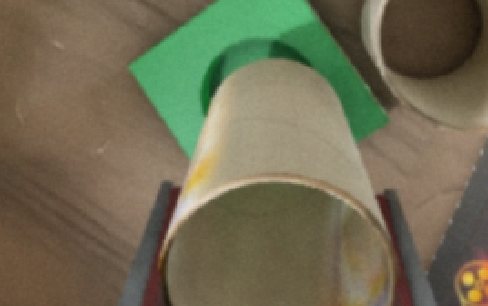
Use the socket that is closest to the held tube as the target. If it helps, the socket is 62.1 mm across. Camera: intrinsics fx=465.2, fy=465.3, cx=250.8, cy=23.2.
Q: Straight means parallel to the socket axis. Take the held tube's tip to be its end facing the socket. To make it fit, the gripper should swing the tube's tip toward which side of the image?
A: Right
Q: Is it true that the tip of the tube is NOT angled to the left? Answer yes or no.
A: no
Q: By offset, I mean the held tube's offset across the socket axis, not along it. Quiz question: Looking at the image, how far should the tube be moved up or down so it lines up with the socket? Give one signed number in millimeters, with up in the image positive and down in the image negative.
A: +6 mm
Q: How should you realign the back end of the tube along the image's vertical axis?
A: Tilt it up
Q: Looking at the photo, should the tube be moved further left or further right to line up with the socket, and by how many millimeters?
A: Further left, 11 mm
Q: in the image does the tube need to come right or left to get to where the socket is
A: left
